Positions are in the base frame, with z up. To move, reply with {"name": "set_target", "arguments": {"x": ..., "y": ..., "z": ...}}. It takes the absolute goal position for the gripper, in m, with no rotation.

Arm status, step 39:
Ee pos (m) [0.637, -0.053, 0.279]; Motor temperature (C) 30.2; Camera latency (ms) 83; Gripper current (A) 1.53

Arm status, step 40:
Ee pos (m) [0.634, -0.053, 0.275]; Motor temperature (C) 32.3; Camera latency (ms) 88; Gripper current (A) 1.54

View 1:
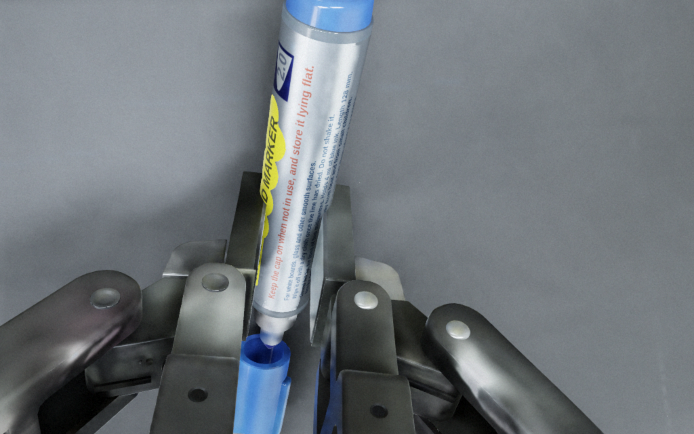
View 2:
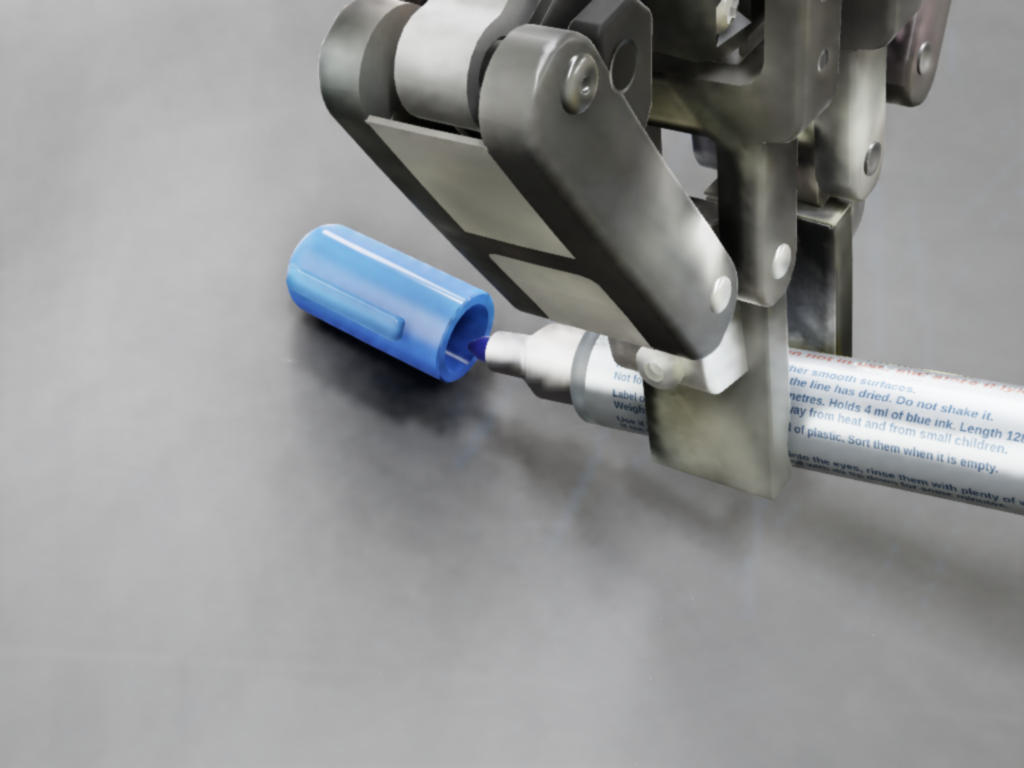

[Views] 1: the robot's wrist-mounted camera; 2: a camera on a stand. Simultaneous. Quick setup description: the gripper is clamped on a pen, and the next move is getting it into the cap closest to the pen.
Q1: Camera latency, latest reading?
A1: 88 ms

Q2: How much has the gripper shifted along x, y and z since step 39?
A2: [-0.003, 0.000, -0.004]
